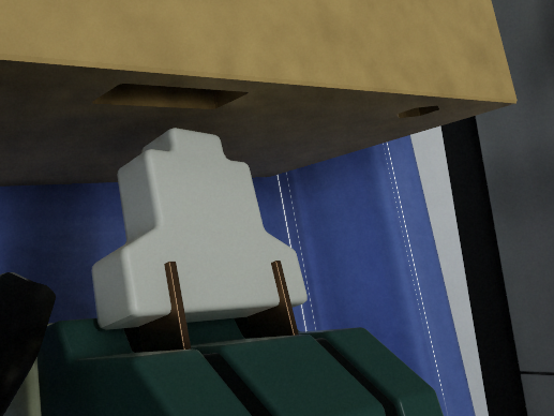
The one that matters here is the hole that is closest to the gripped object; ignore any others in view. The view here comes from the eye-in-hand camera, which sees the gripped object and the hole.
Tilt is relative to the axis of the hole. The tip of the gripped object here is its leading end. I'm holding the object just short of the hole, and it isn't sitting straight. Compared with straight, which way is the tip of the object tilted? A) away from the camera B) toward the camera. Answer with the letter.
A
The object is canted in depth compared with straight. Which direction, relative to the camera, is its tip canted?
Away from the camera
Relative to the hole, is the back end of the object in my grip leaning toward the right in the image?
Yes
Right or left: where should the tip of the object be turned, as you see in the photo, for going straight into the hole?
right
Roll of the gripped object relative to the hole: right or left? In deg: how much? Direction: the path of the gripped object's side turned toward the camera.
right, 8°
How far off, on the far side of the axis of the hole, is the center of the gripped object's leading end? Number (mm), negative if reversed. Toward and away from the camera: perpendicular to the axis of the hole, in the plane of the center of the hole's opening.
9
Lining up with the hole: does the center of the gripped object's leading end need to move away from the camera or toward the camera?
toward
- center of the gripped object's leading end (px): (180, 140)
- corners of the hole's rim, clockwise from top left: (89, 103), (120, 83), (250, 92), (214, 109)
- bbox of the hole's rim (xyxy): [89, 83, 250, 109]
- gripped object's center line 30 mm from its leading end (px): (220, 346)
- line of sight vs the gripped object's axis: 67°
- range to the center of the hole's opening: 8.9 cm
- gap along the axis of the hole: 5 mm
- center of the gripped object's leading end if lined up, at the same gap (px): (176, 128)
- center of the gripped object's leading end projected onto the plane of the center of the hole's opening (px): (176, 112)
